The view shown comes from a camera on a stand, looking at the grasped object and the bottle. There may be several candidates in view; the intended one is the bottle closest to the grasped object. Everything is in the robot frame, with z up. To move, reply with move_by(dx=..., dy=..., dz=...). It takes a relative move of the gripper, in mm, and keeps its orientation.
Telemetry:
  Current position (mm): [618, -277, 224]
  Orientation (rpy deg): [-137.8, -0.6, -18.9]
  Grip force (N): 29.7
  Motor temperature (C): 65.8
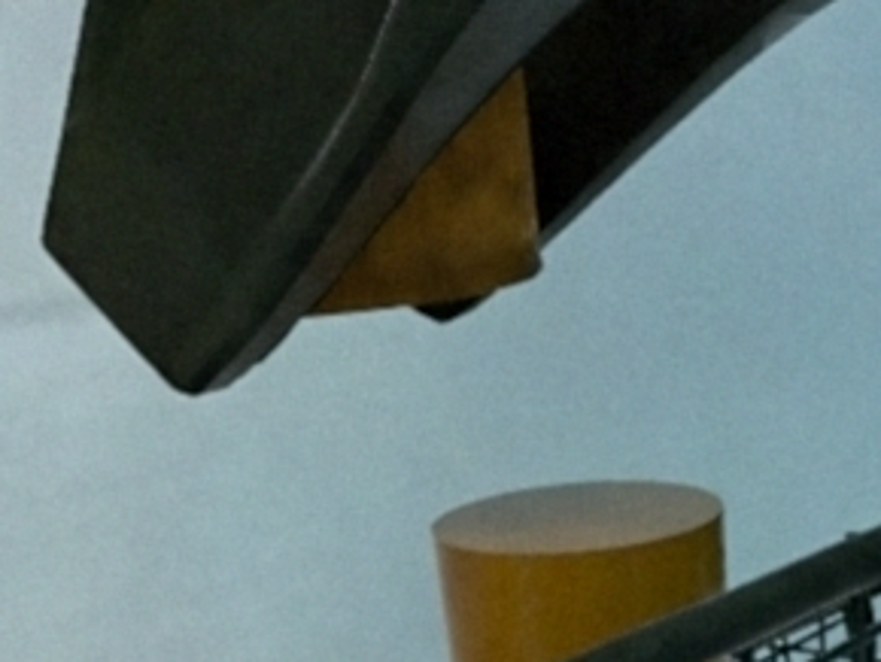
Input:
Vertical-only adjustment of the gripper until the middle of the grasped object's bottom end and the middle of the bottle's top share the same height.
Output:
move_by(dx=0, dy=0, dz=-20)
